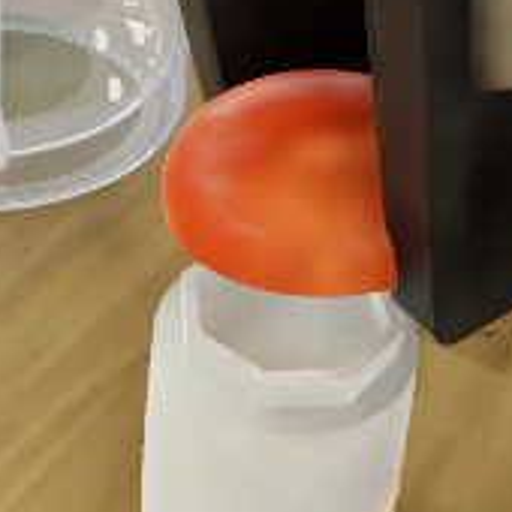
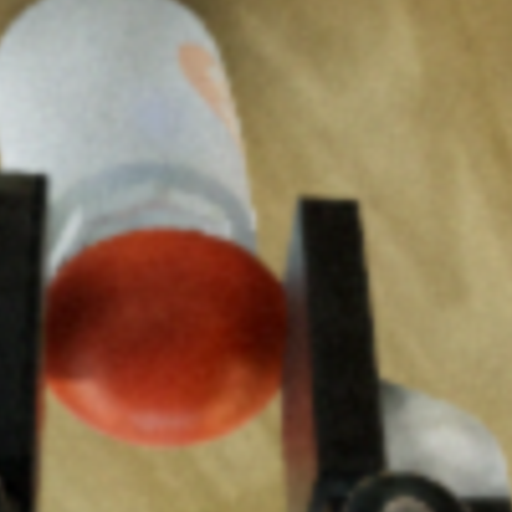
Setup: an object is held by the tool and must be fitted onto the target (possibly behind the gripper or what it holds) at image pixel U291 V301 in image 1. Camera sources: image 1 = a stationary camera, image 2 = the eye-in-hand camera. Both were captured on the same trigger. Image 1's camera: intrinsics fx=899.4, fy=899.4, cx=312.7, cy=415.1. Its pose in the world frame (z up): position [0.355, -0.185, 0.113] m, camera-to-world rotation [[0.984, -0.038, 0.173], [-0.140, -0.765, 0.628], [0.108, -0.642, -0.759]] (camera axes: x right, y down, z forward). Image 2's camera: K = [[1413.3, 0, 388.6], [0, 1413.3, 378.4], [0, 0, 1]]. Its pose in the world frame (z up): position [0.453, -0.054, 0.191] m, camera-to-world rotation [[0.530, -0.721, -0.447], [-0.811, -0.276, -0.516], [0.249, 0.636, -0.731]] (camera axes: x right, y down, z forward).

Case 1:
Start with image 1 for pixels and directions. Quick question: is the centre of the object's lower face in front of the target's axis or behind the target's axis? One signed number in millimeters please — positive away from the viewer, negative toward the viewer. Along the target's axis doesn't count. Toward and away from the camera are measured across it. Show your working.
Image 1: leading end at (321, 205), target at (291, 301)
Image 2: leading end at (166, 328), target at (149, 280)
Let g be the gap along the axis, d the offset away from image 1's camera, and s the offset to the right in image 1
s ≈ 1.6 mm
In image 1 it looks 9.2 mm out along the axis: 0.74 g + 0.67 d - 0.01 s = 9.2
In image 2 it looks 5.8 mm out along the axis: 0.6 g - 0.61 d - 0.53 s = 5.8
Solving: g = 11.8 mm, d = 0.7 mm
=> 0.7

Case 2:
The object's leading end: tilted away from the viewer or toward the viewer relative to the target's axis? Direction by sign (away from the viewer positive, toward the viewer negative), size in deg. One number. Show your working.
Leading end at (321, 205)
10 mm back along its center line: (323, 104)
If it were straight, that would be at (334, 109)
The difference has a component of 4.7 px away from the viewer
At about 6.22 px/mm, that's 4.7 / 6.22 = 0.8 mm
Its rear end leans asin(0.8 / 10) = 5° that way, so its leading end points toward the viewer
=> -5
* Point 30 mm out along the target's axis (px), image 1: (326, 18)
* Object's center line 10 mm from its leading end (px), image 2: (167, 386)
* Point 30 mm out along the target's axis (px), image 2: (184, 445)
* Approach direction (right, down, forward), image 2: [-0.25, -0.64, 0.73]
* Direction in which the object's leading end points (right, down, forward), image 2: [-0.13, -0.66, 0.74]
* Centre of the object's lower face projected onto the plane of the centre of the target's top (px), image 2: (153, 269)
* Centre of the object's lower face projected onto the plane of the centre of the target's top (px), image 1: (308, 298)

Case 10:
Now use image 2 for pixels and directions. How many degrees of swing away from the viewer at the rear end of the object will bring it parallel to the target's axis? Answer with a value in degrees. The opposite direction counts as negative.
0
